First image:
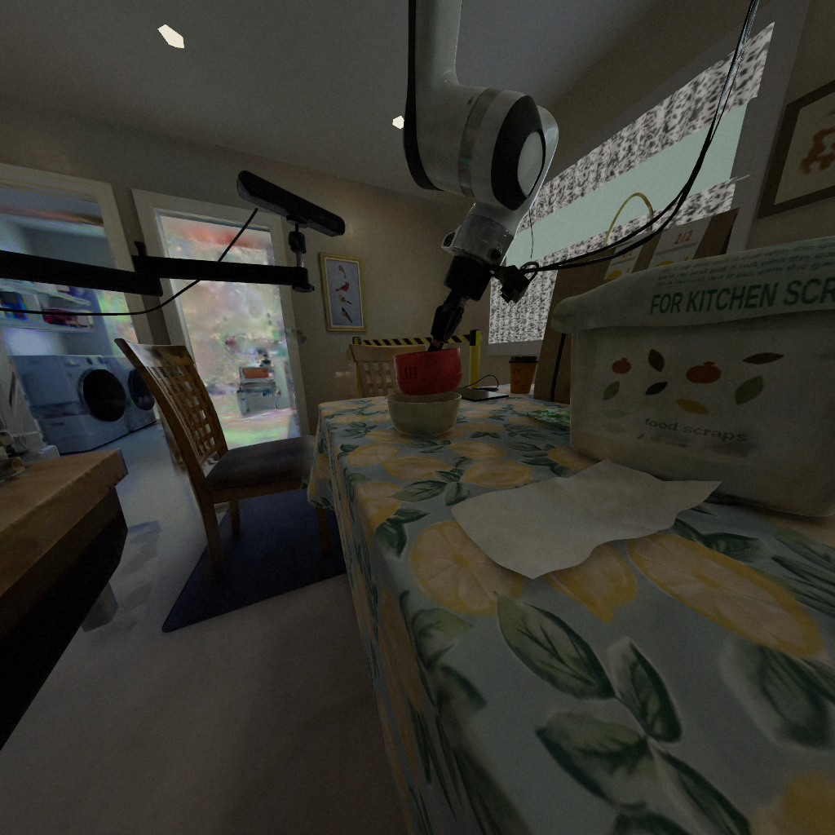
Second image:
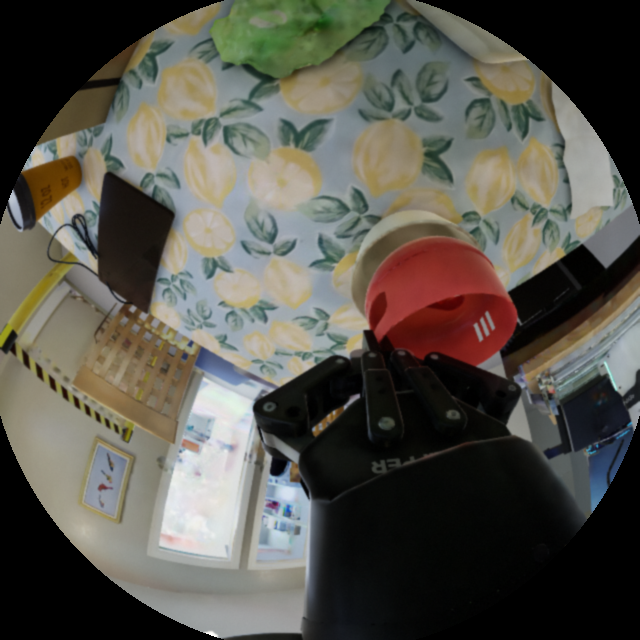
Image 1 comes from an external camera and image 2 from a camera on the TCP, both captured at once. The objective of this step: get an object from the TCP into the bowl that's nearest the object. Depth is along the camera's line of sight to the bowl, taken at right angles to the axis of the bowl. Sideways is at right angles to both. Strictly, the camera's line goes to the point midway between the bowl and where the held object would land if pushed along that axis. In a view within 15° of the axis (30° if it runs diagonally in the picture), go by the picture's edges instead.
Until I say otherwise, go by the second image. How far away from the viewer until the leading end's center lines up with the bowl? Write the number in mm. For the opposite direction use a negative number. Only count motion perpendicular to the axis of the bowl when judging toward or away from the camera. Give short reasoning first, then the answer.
The second image: leading end at (426, 284), bowl at (421, 287)
The first image: leading end at (429, 389), bowl at (422, 395)
Let g be the gap along the axis, d the offset away from the second image's camera, and s the offset to the right in the second image
s ≈ 5.4 mm
In the second image it looks -0.9 mm out along the axis: 0.67 g + 0.74 d - 0.01 s = -0.9
In the first image it looks 11.7 mm out along the axis: 0.99 g - 0.04 d - 0.16 s = 11.7
Solving: g = 12.2 mm, d = -12.2 mm
Answer: 12.2
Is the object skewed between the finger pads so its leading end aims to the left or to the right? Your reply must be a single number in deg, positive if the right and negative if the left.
1
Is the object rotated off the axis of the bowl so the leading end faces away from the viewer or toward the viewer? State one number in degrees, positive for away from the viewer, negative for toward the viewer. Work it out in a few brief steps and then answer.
Leading end at (426, 284)
50 mm back along its center line: (442, 328)
If it were straight, that would be at (441, 325)
The difference has a component of 3.3 px away from the viewer
At about 0.77 px/mm, that's 3.3 / 0.77 = 4.3 mm
Its back end leans asin(4.3 / 50) = 5° that way, so its leading end points toward the viewer
Answer: -5
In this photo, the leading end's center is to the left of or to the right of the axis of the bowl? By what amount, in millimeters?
right, 5.4 mm
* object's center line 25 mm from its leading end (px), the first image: (428, 376)
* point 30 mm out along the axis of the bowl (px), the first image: (422, 380)
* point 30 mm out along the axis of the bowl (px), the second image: (429, 308)
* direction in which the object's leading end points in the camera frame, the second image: [0.04, -0.78, 0.62]
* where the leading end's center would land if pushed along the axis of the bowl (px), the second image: (423, 276)
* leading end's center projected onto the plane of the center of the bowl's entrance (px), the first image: (429, 395)
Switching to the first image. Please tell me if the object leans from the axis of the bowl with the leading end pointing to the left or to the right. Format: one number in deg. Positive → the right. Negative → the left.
5
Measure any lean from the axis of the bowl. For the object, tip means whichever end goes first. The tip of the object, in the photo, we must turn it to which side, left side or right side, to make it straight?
left
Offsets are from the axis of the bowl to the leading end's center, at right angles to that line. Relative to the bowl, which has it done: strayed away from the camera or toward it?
toward
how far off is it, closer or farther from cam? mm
closer, 2.2 mm
